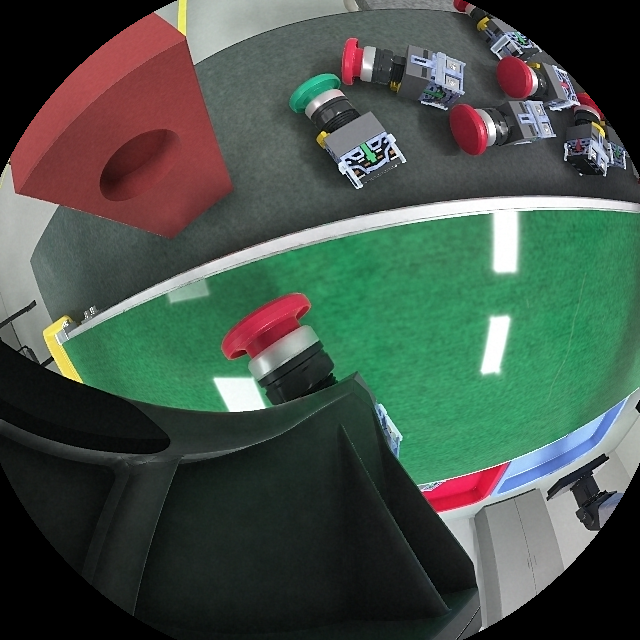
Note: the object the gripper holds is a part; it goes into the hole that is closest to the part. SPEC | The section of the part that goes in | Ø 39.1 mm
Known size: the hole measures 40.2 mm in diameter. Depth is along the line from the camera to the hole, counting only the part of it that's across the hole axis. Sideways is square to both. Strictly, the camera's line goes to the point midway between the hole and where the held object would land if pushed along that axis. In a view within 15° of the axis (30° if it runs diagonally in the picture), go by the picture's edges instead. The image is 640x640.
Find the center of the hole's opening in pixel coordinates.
[141, 167]
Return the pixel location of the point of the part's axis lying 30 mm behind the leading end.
[302, 380]
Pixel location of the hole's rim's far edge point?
[154, 185]
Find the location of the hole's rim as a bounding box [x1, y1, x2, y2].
[99, 129, 181, 201]
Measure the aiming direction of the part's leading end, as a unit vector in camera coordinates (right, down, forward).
[-0.56, -0.82, 0.07]
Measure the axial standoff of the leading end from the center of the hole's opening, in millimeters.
83.7 mm
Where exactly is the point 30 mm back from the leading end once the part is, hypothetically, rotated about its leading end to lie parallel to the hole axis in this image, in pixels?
[304, 370]
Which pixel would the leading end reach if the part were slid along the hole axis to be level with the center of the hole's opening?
[149, 164]
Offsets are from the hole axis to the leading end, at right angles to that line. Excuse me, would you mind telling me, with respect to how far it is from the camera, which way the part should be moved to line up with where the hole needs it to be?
Nearer the camera
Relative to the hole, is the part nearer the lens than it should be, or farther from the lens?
Farther
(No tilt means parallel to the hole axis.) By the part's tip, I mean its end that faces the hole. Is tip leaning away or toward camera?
away
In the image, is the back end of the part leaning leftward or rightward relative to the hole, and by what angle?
Leftward, 7°
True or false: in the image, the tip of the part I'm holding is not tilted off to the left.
True
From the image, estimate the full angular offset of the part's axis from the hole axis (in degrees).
21 degrees
